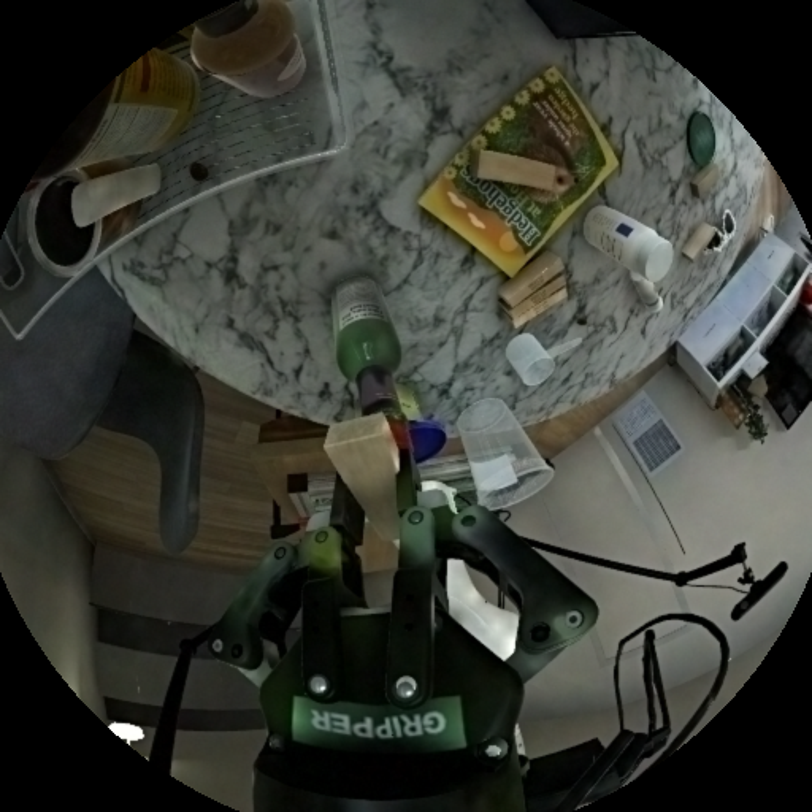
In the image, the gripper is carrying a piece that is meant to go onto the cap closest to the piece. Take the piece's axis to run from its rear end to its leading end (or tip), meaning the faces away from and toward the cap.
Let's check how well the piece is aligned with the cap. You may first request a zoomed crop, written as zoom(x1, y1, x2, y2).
zoom(280, 390, 450, 560)
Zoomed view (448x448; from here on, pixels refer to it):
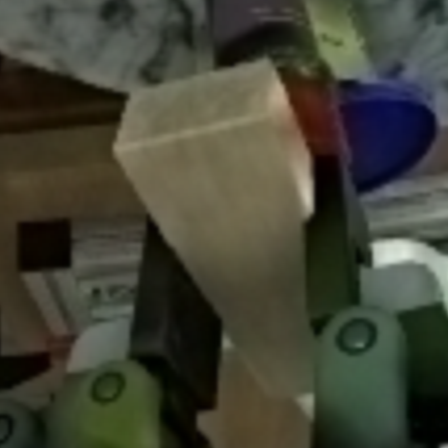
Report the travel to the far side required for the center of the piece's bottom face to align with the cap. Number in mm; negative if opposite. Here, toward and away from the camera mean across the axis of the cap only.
4.7
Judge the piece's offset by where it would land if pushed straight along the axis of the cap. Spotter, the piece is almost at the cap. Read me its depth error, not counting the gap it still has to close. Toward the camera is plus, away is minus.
+4.7 mm
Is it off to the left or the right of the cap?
left
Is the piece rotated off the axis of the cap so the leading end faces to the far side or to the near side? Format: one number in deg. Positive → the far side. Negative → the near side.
17
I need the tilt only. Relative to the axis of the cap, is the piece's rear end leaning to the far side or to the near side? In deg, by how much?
Near side, 17°
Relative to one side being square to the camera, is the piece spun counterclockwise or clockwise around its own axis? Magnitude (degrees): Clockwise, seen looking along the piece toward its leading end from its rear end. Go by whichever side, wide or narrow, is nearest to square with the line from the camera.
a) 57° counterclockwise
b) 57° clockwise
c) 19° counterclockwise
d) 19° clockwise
c
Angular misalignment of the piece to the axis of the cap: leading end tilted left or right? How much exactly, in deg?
Right, 9°
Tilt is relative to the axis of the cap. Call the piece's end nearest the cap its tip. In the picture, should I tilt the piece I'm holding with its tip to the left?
Yes
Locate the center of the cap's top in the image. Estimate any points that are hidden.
(296, 174)
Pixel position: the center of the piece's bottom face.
(270, 224)
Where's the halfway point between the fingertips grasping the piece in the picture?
(261, 203)
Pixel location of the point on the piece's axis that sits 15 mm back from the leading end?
(269, 285)
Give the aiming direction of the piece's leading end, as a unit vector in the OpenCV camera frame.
[-0.04, -0.55, 0.83]
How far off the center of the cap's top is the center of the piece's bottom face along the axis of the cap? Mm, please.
12.5 mm
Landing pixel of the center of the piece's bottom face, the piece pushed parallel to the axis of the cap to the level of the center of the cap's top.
(258, 170)
